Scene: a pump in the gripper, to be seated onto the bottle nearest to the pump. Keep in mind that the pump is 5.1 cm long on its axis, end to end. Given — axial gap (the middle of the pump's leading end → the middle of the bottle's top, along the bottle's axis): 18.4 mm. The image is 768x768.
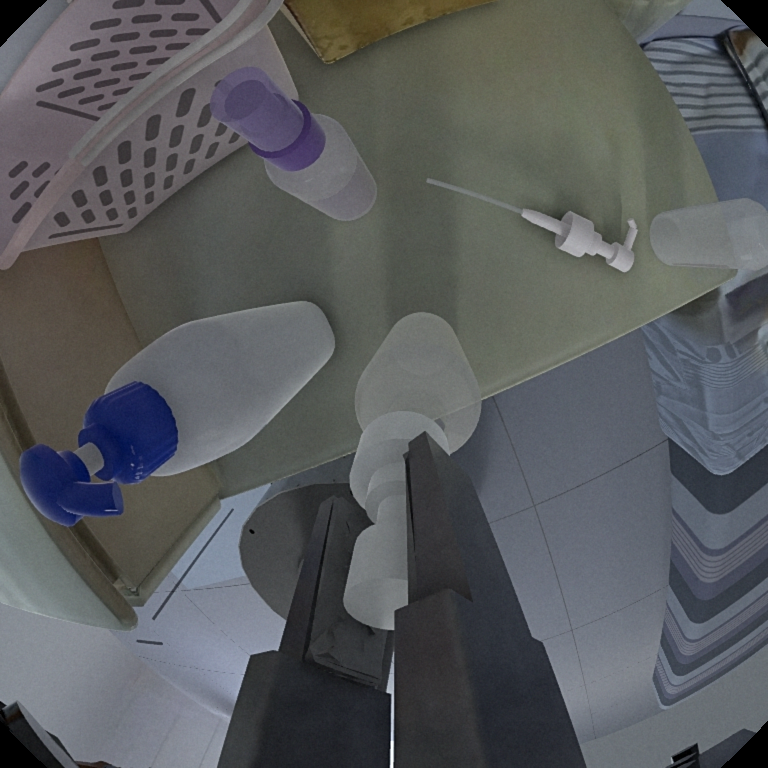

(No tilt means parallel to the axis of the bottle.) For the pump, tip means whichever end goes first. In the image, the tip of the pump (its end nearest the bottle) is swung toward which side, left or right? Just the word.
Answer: left
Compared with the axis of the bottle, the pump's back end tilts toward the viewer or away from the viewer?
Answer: away
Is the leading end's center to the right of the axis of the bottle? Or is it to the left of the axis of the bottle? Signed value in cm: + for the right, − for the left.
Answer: -0.3
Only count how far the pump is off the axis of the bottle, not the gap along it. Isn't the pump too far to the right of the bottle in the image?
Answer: No
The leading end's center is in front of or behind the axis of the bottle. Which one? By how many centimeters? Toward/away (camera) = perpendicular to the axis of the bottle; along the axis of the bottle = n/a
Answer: 0.2 cm behind
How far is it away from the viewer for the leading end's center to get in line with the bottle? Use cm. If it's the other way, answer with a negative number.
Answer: -0.2
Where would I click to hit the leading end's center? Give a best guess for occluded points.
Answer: [403, 451]
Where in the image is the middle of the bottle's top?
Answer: [416, 420]
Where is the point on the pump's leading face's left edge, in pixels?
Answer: [358, 447]
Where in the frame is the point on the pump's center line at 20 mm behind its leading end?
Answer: [401, 497]
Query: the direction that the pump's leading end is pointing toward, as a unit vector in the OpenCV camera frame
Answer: [0.07, -0.37, 0.93]
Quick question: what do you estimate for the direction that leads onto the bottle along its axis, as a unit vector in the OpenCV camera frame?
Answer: [0.12, -0.30, 0.95]
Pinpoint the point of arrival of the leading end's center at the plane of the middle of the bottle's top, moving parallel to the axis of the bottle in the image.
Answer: [407, 424]
